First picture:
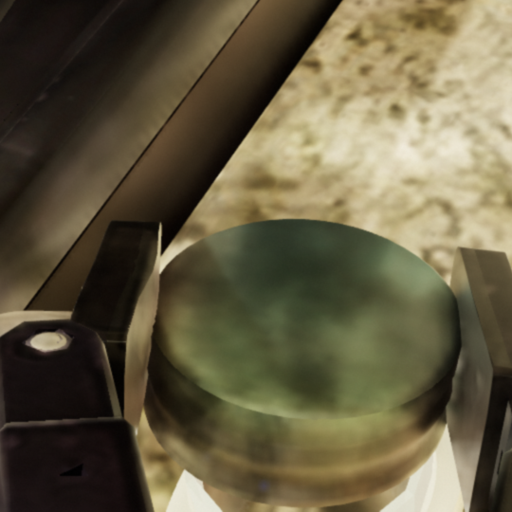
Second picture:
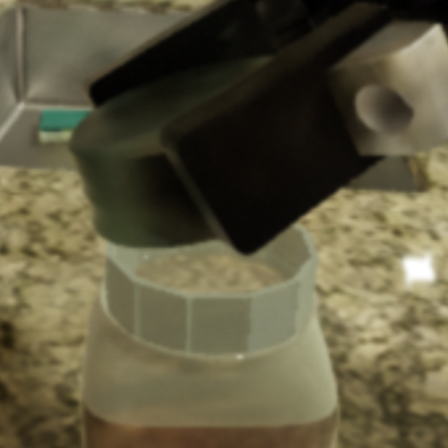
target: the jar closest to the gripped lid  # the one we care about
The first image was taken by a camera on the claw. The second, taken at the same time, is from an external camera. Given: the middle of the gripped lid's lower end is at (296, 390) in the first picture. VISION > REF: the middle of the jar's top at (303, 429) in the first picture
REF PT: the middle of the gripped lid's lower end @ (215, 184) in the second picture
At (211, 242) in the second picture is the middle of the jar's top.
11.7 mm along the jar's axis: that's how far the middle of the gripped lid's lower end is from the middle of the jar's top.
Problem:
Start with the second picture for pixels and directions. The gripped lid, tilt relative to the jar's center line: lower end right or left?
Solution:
Right
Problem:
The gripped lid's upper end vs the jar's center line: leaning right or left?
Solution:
Left
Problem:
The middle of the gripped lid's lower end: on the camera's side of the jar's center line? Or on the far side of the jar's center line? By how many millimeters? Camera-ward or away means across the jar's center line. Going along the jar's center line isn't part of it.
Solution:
0 mm
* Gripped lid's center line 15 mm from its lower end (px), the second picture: (191, 105)
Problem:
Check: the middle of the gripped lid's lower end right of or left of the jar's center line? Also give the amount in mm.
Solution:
0 mm
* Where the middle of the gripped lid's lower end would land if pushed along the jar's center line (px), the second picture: (211, 243)
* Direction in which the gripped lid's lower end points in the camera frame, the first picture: [-0.07, 0.82, 0.56]
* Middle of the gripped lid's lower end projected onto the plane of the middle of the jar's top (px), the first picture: (302, 430)
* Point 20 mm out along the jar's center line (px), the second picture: (217, 139)
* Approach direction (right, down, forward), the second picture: [-0.12, 0.91, 0.39]
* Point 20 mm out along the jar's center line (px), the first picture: (292, 358)
